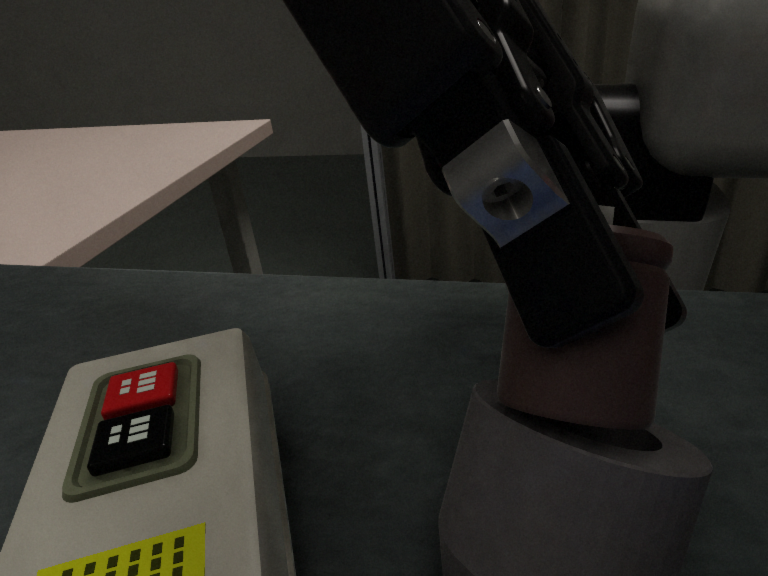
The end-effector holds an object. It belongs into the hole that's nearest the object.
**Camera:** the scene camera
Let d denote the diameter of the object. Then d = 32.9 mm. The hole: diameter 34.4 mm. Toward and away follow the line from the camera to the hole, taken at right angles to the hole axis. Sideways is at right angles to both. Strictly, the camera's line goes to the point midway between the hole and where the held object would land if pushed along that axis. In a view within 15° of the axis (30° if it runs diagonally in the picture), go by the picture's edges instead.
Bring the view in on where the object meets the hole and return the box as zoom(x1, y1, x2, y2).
zoom(368, 176, 768, 576)
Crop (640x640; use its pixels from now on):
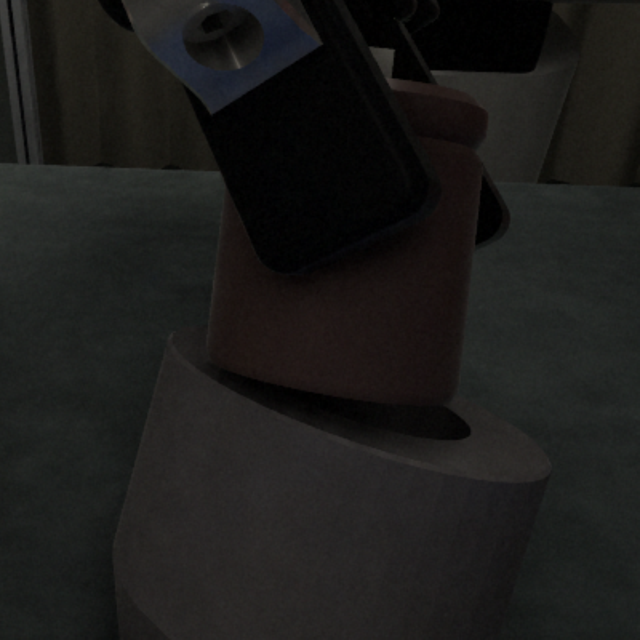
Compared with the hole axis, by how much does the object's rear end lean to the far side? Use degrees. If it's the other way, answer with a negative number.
4.5
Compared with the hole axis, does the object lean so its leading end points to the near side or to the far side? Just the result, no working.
near side
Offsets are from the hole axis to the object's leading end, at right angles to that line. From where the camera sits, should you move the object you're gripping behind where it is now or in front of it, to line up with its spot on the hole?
Behind
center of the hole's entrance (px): (347, 388)
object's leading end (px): (325, 376)
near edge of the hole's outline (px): (340, 416)
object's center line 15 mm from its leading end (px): (337, 268)
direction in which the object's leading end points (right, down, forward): [-0.12, 0.99, -0.04]
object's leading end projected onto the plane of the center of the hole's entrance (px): (318, 401)
